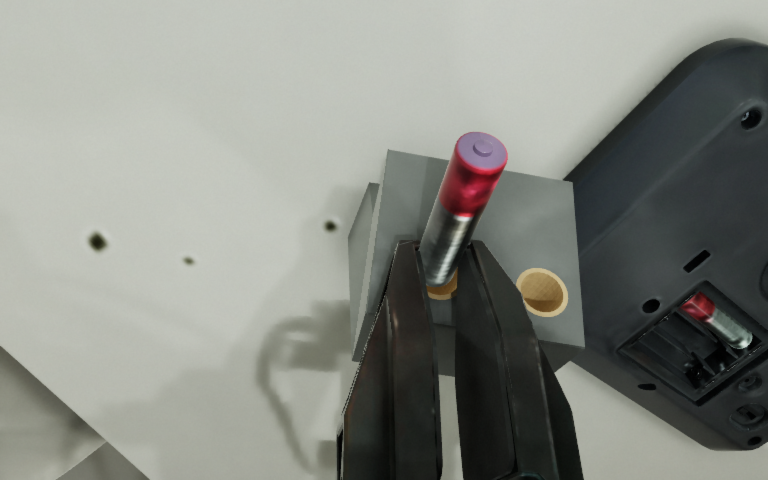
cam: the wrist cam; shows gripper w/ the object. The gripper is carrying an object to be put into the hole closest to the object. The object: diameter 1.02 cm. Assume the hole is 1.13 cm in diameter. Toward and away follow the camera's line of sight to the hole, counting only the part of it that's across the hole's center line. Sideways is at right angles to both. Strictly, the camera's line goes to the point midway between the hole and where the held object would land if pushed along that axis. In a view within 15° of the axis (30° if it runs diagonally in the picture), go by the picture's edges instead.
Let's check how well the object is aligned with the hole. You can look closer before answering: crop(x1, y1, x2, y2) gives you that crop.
crop(330, 160, 520, 350)
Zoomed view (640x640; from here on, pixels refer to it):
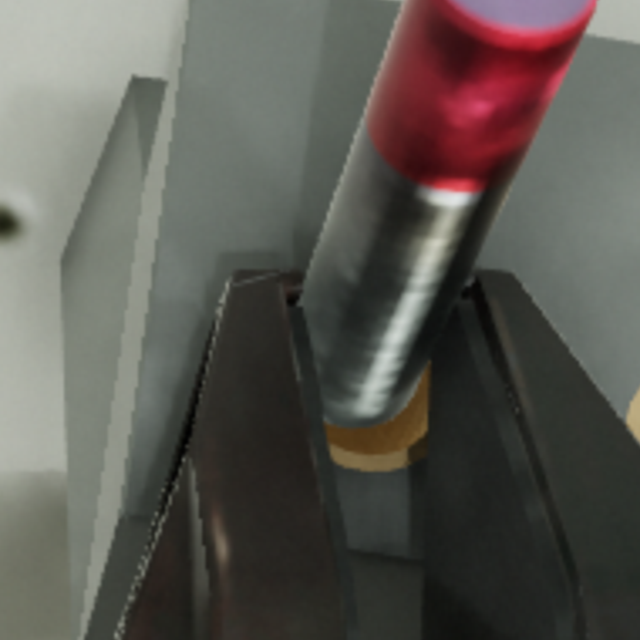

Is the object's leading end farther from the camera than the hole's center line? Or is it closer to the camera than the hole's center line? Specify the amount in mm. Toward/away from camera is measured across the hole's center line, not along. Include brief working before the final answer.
Leading end at (345, 373), hole at (365, 386)
Gap along the axis ≈ 3.4 mm
Pushed straight in, it lands at (335, 394)
Its miss has a component of 19.3 px closer to the camera
Scale that way ≈ 11.52 px/mm
Offset = 19.3 / 11.52 = 1.7 mm
So: Closer, 1.7 mm

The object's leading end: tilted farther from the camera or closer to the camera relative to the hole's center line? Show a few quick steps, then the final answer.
If it were straight, the object would be seen about 30° from end-on
It's seen about 35° from end-on
Its back end leans 35 - 30 = 5° farther from the camera, so its leading end points closer to the camera
So: Closer

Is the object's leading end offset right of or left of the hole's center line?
Left

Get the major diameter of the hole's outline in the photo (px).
151 px

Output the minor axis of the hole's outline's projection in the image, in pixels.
129 px

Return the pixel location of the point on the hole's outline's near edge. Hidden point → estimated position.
(336, 447)

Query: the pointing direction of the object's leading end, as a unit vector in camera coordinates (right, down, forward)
[-0.15, 0.57, 0.81]

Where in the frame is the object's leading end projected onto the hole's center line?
(375, 366)
